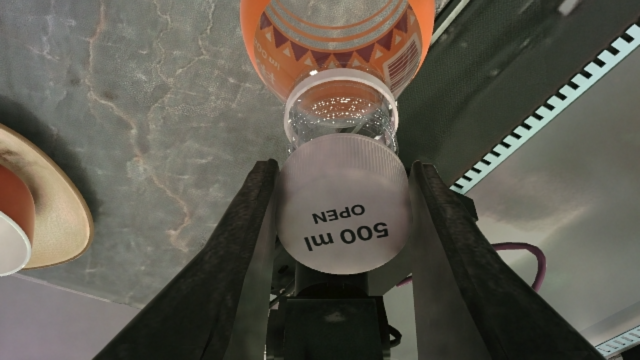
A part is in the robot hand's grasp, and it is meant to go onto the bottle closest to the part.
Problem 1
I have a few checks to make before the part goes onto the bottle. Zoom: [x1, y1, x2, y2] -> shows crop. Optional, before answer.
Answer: [270, 80, 460, 270]
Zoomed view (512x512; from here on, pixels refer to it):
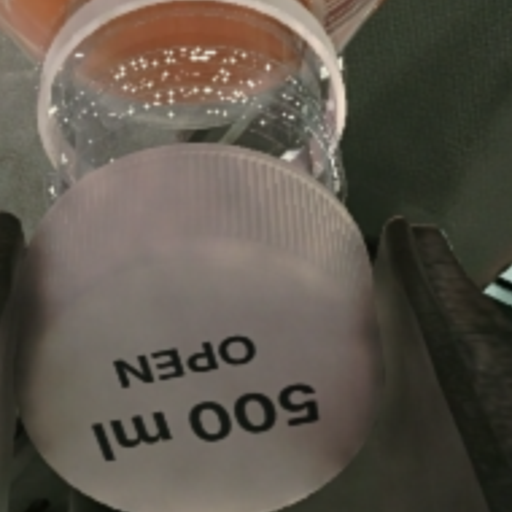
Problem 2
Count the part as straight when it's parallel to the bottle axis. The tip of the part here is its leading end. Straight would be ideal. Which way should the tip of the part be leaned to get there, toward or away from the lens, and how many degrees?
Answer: Toward the lens, 10.6°
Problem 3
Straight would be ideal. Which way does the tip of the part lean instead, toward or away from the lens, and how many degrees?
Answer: Away from the lens, 10.6°
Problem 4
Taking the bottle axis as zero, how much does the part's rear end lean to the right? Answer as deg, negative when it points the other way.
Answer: -0.4
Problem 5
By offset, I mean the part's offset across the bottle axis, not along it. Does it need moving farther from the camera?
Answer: No.
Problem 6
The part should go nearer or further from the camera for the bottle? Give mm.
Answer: Nearer, 1.6 mm.
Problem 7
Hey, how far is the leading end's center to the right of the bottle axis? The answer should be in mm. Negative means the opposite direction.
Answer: 0.1
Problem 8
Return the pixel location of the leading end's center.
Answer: [195, 293]
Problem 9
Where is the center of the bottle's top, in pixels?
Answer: [192, 214]
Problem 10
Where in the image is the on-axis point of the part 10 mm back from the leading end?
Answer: [197, 366]
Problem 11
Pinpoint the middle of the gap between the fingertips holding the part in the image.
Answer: [198, 220]
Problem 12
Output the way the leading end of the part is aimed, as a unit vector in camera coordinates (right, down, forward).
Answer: [0.02, -0.58, 0.82]
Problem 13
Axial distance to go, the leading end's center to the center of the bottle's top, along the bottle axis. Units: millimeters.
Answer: 8.2 mm
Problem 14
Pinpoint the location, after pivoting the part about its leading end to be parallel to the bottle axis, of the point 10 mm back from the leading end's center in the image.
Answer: [199, 383]
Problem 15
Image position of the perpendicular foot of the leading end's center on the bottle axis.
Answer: [194, 280]
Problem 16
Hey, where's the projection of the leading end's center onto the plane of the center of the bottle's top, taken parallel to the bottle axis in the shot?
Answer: [193, 227]
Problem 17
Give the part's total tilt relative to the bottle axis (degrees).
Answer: 10.6°
